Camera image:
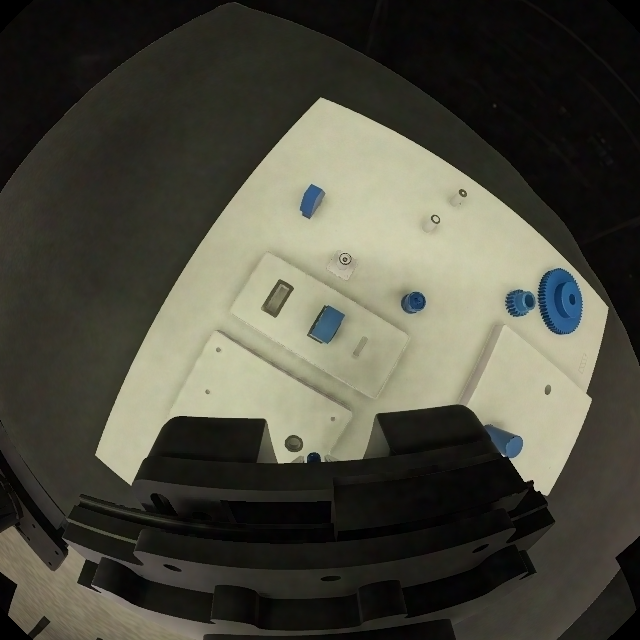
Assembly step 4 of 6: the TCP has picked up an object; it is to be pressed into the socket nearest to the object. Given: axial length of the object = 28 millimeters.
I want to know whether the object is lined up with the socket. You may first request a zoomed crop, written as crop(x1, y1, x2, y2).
crop(270, 400, 370, 500)
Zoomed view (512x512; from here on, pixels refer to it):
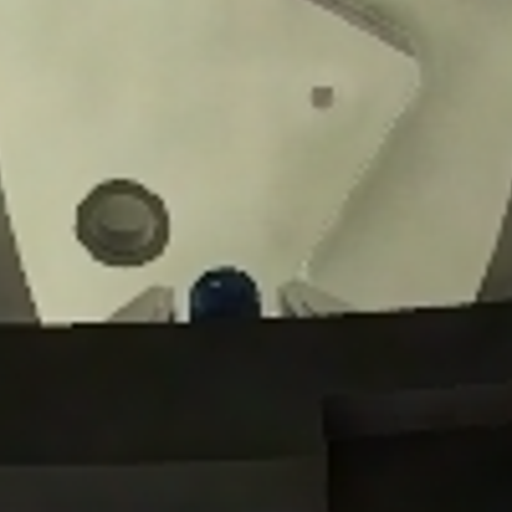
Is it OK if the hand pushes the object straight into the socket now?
Not yet. Swing the object's back end 4.9 degrees to the near side, pivoting on its leading end. Shift the object 12.8 mm left and 0.7 mm to the near side. Then push it straight in.
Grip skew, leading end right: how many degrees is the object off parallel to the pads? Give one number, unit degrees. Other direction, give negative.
-0.2
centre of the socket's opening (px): (122, 224)
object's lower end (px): (224, 295)
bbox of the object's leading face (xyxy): [189, 265, 259, 325]
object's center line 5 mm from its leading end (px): (225, 314)
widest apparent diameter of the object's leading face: 71 px
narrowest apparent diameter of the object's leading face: 60 px
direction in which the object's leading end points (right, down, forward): [-0.05, 0.00, 1.00]
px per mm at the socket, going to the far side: 6.9
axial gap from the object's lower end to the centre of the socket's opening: 23.9 mm
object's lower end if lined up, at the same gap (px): (115, 288)
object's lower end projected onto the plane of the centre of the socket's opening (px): (218, 231)
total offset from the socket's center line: 12.8 mm
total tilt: 5.0 degrees
